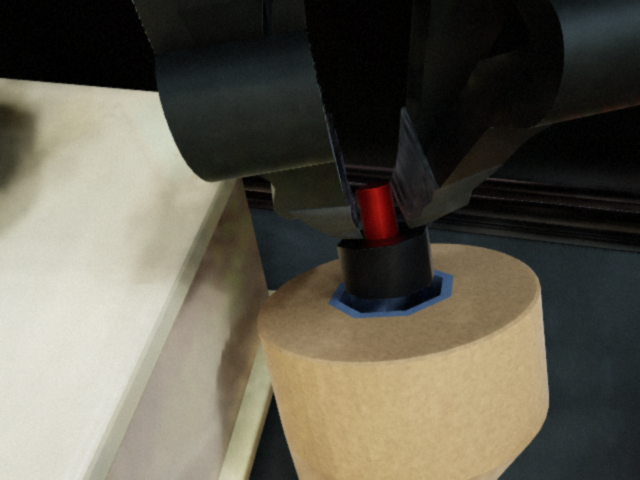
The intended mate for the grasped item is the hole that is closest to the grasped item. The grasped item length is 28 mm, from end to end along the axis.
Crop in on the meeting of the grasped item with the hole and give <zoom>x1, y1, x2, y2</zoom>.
<zoom>280, 170, 500, 390</zoom>
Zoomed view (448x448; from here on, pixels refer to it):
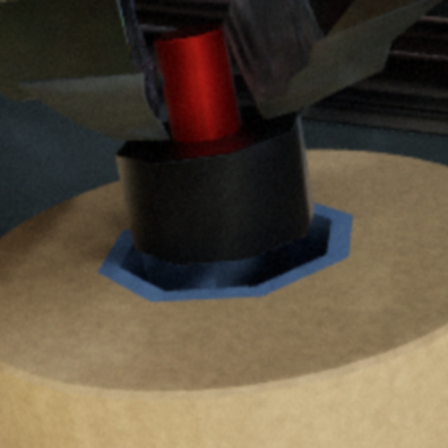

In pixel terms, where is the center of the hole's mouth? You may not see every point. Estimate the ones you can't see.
(225, 243)

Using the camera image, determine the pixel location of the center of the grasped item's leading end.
(225, 229)

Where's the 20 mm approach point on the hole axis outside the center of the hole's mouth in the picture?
(202, 105)

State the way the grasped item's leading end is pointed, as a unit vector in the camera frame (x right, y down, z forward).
[0.21, 0.95, 0.23]

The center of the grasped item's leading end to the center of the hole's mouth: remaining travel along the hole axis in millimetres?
1 mm

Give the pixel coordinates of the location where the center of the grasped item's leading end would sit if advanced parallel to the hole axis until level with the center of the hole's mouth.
(227, 238)

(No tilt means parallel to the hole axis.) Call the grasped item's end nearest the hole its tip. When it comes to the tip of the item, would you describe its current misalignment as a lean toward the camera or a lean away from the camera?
Toward

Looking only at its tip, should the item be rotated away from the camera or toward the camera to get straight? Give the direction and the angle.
Away from the camera, 2.4°

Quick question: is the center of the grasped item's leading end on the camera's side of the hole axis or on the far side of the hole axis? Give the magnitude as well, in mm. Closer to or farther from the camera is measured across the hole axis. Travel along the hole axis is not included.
far side, 2 mm

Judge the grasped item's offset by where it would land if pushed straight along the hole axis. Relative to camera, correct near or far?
Near

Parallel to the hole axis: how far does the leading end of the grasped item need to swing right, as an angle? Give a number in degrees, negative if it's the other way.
-1.0
